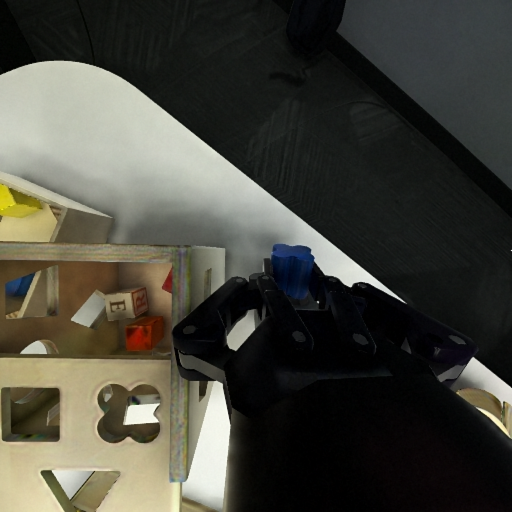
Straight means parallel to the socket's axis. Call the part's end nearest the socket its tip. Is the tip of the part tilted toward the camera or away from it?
toward

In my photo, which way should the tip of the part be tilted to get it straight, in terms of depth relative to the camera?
Away from the camera

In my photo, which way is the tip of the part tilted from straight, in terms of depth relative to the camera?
Toward the camera

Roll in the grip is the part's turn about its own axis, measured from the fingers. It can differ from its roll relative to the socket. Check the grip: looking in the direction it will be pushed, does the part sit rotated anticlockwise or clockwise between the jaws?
It sits rotated clockwise between the jaws.

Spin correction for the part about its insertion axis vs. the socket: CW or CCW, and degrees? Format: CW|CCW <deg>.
CCW 10

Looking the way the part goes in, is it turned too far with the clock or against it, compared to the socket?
With it

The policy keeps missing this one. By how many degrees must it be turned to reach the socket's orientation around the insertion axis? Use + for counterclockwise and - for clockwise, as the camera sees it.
10°
